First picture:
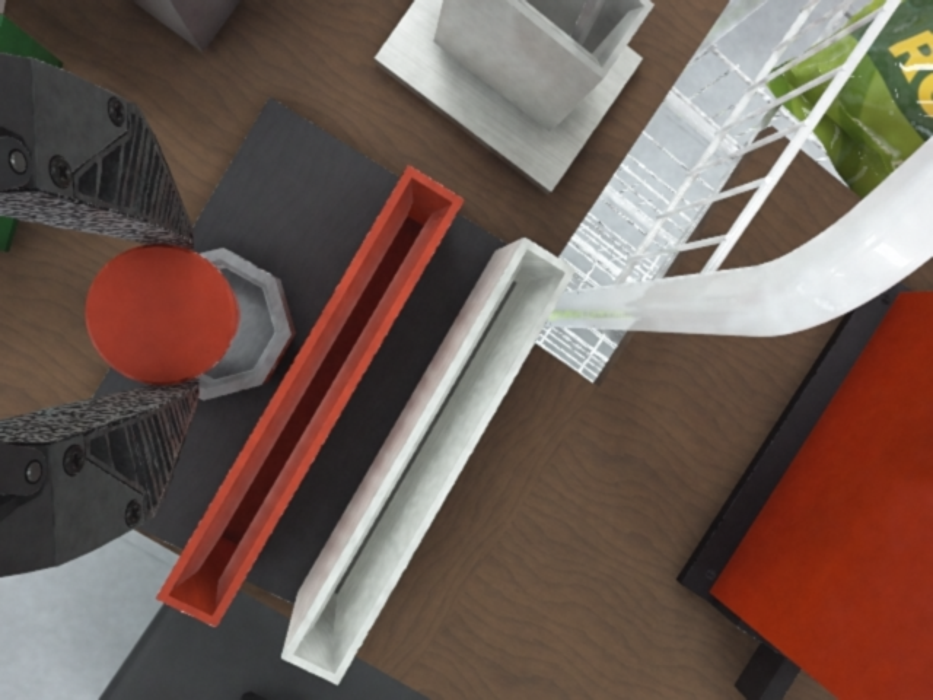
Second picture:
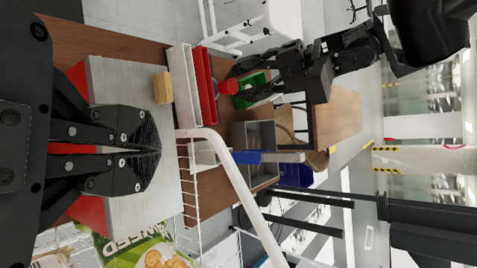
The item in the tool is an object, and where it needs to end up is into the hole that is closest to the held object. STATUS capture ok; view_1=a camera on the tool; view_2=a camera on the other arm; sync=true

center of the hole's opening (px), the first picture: [213, 324]
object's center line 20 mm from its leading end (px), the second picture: [228, 86]

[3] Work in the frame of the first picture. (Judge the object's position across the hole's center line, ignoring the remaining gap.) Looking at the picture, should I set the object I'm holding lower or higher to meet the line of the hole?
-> lower
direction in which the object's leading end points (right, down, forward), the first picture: [-0.17, -0.06, 0.98]
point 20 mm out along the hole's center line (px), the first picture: [199, 325]
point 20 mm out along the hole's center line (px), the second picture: [217, 87]
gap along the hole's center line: 30.8 mm
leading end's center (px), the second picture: [222, 87]
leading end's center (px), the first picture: [190, 314]
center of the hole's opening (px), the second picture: [211, 88]
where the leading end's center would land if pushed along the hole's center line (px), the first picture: [212, 313]
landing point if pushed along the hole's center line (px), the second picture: [212, 89]

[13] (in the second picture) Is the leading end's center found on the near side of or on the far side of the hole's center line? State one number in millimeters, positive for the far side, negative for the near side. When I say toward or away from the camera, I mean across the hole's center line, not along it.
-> +1.8
